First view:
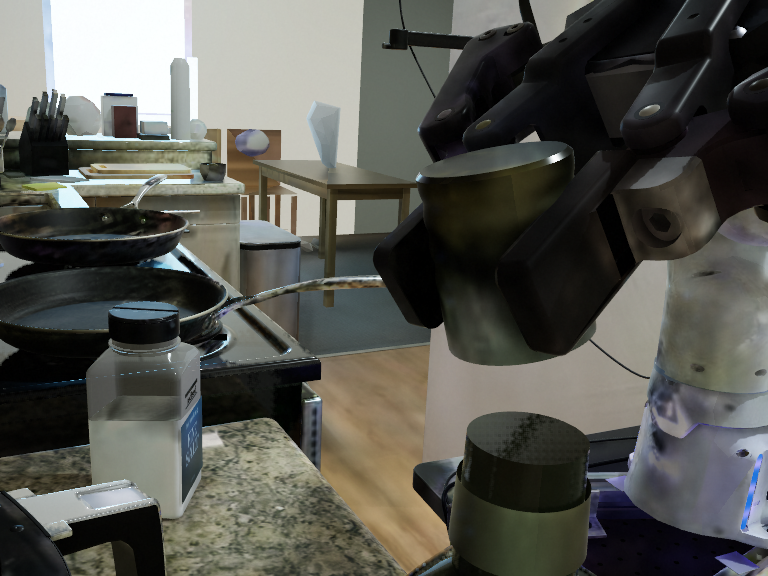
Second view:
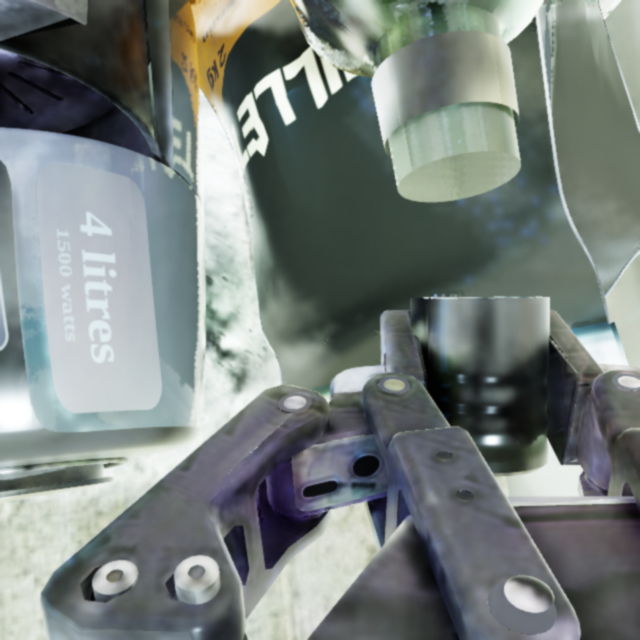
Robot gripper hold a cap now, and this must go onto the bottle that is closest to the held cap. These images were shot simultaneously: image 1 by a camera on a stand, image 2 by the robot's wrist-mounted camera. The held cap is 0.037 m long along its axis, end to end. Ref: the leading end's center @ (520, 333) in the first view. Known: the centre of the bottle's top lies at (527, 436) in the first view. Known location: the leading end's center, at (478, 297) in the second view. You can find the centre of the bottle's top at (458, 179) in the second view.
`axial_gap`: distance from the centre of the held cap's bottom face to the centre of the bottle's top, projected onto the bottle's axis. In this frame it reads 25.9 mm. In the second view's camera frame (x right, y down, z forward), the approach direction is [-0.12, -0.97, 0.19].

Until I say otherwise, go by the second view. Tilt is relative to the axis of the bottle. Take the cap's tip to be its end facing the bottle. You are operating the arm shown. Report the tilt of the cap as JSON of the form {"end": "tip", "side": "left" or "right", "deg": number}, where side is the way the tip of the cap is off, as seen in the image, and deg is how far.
{"end": "tip", "side": "right", "deg": 10}

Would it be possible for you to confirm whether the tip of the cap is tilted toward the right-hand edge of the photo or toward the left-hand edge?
It is tilted toward the right-hand edge.

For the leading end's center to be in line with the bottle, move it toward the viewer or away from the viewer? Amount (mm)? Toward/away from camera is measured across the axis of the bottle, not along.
8.0 mm toward

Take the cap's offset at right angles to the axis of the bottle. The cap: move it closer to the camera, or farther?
Closer

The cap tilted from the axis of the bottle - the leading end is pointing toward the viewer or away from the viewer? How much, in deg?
11 deg toward

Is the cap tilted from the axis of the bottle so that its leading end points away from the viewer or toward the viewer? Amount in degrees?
11 deg toward

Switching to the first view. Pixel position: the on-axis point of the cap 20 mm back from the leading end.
(505, 243)

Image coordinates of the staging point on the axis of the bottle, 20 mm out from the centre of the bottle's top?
(536, 352)

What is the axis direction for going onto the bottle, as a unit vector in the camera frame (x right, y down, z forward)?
[-0.05, 0.97, 0.25]

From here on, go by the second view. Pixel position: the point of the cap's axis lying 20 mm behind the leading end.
(478, 384)

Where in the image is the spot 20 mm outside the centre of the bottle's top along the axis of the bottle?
(473, 264)

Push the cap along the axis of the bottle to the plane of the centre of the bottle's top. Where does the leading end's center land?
(460, 191)

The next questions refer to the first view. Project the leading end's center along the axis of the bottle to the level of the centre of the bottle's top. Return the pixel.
(509, 447)
